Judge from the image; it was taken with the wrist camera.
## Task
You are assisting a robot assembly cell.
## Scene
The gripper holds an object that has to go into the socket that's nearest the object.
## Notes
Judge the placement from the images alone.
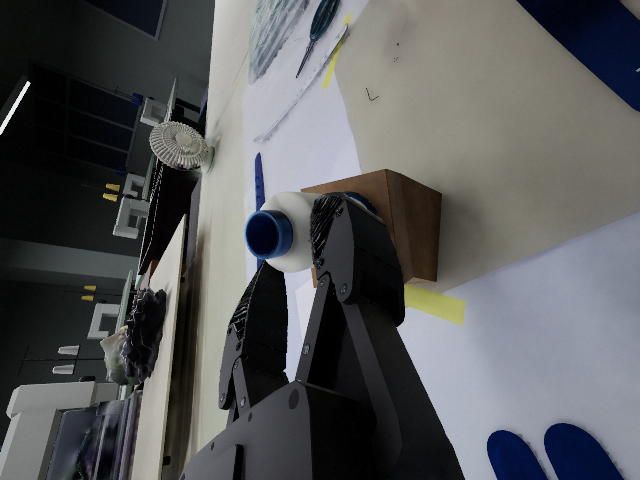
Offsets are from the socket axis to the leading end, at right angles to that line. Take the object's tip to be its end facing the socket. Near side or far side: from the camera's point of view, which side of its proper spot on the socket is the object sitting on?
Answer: Near side

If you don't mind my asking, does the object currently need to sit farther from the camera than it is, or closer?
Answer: farther

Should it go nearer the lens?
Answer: No
